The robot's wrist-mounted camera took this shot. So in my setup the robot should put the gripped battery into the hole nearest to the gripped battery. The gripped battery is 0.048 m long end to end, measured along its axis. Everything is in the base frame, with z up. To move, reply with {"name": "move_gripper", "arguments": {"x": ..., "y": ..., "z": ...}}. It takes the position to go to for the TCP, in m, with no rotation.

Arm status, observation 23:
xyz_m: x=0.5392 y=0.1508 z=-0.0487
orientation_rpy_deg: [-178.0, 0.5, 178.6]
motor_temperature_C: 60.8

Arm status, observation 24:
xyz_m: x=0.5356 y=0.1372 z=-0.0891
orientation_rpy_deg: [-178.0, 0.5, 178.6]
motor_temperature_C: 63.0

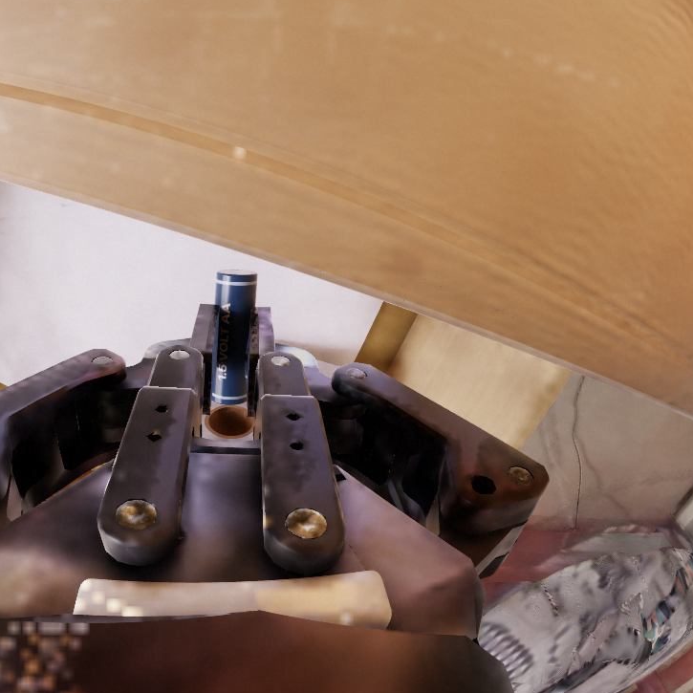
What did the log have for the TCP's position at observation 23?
x=0.5392 y=0.1508 z=-0.0487
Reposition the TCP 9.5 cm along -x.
{"name": "move_gripper", "arguments": {"x": 0.4406, "y": 0.1372, "z": -0.0891}}
